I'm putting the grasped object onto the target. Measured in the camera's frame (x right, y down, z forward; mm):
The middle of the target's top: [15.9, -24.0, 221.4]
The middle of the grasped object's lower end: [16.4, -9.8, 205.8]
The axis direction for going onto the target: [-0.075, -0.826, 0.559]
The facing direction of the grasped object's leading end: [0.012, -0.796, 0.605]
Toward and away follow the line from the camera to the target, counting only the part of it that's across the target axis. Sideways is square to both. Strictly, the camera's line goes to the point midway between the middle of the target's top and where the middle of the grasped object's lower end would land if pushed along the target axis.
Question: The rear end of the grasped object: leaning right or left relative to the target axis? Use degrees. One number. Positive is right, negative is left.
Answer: -4
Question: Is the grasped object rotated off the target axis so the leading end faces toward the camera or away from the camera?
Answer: away
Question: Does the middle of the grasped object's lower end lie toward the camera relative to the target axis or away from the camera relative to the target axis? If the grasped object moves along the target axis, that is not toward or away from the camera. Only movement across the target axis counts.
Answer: toward
